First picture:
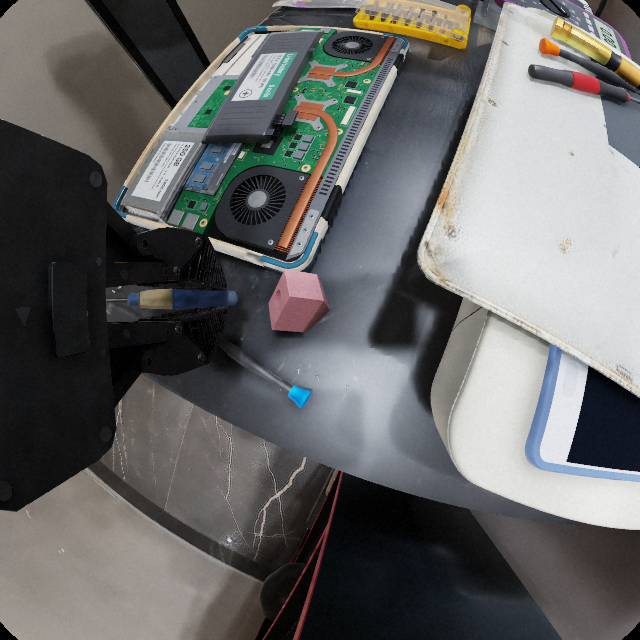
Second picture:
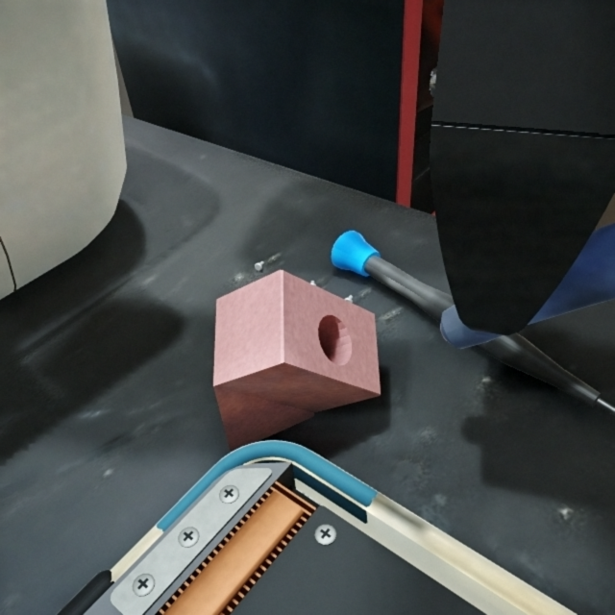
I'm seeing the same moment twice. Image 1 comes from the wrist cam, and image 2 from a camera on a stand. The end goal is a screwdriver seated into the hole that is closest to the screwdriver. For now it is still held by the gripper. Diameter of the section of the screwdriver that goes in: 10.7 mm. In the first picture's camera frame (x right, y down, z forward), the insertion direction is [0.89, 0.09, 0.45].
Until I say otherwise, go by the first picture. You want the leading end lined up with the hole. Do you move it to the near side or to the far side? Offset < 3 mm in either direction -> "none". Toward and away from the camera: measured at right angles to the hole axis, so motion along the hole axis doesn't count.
near side
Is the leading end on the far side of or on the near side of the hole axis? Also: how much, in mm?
far side, 8.2 mm
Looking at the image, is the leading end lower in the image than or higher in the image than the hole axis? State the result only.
lower
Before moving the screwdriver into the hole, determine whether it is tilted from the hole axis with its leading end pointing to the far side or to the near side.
far side
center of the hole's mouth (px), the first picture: (277,299)
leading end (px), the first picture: (237,298)
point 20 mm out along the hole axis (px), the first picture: (249,296)
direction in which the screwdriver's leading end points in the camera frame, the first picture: [0.87, -0.03, 0.49]
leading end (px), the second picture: (445,333)
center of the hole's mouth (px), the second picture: (335,339)
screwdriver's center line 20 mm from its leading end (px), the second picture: (527,298)
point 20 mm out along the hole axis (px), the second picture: (402,316)
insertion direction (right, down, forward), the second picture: [-0.74, 0.30, 0.60]
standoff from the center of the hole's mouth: 26.0 mm
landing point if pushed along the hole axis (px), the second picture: (355,360)
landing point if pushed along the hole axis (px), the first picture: (273,302)
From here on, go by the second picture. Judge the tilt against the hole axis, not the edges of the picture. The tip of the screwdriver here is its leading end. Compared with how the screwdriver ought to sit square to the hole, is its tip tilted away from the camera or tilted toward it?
Toward it
